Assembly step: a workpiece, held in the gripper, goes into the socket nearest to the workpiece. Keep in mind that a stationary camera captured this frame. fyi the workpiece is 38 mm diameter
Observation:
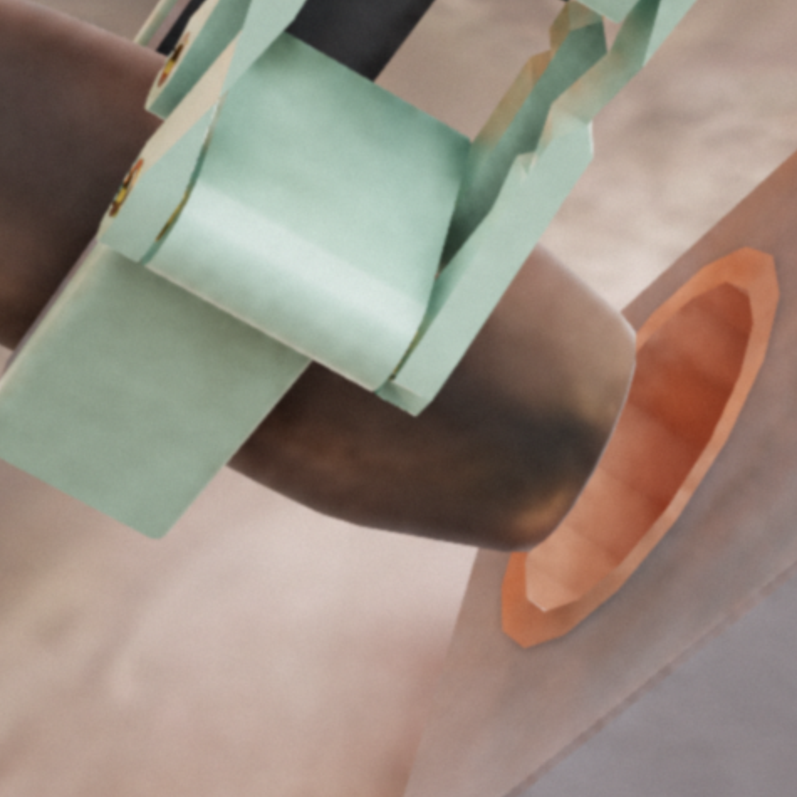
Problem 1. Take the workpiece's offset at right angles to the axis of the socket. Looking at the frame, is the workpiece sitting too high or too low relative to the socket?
Too low

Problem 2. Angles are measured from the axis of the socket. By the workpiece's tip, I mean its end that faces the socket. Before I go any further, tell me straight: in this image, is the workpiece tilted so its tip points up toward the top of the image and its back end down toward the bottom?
Yes

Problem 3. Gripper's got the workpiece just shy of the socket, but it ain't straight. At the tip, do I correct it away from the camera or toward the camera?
Away

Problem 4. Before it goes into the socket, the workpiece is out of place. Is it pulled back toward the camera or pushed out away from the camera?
Pulled back

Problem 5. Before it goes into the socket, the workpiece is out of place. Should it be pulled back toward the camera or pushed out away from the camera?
Pushed out

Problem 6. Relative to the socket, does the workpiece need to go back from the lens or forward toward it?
Back from the lens, 3.5 mm.
